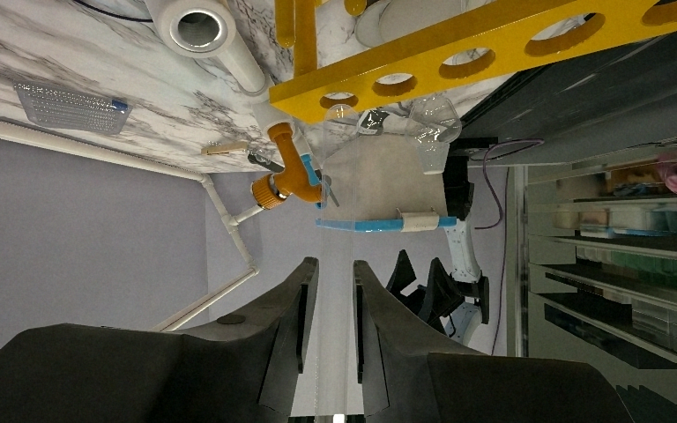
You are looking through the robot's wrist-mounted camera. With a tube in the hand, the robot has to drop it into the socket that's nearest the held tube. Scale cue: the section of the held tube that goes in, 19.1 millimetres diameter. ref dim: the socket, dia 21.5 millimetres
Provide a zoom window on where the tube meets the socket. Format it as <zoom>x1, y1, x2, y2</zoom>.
<zoom>250, 40, 440, 230</zoom>
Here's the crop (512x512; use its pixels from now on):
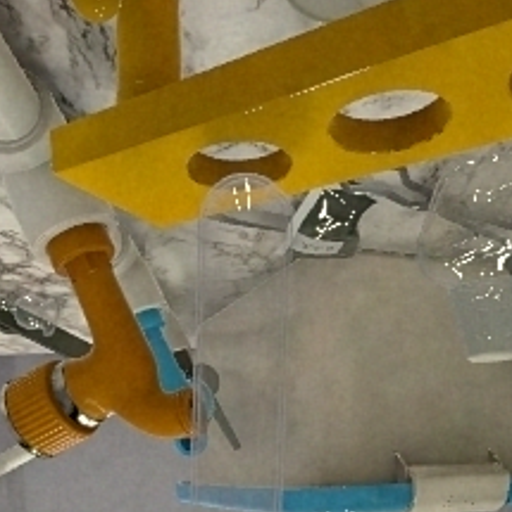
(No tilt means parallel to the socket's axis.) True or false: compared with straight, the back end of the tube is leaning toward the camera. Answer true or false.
false
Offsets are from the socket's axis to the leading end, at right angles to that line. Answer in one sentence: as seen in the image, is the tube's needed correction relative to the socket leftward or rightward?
Its needed correction is leftward.
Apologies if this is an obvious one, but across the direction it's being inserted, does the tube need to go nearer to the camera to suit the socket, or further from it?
further
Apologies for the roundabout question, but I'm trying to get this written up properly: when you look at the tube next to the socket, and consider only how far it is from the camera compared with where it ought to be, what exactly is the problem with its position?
It's too close to the camera
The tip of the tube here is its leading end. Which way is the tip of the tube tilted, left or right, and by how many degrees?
Right, 4 degrees
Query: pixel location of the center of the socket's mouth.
[239, 167]
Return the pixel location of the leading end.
[247, 175]
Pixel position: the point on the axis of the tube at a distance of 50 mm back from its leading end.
[238, 417]
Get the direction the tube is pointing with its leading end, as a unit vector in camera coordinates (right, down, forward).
[0.04, -1.00, -0.07]
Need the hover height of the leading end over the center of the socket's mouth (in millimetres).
2.8 mm
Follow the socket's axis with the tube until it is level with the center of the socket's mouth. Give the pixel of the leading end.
[247, 162]
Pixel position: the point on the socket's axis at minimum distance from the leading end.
[240, 181]
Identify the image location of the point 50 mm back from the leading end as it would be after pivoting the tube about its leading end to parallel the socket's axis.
[255, 416]
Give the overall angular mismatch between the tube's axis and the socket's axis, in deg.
6 deg
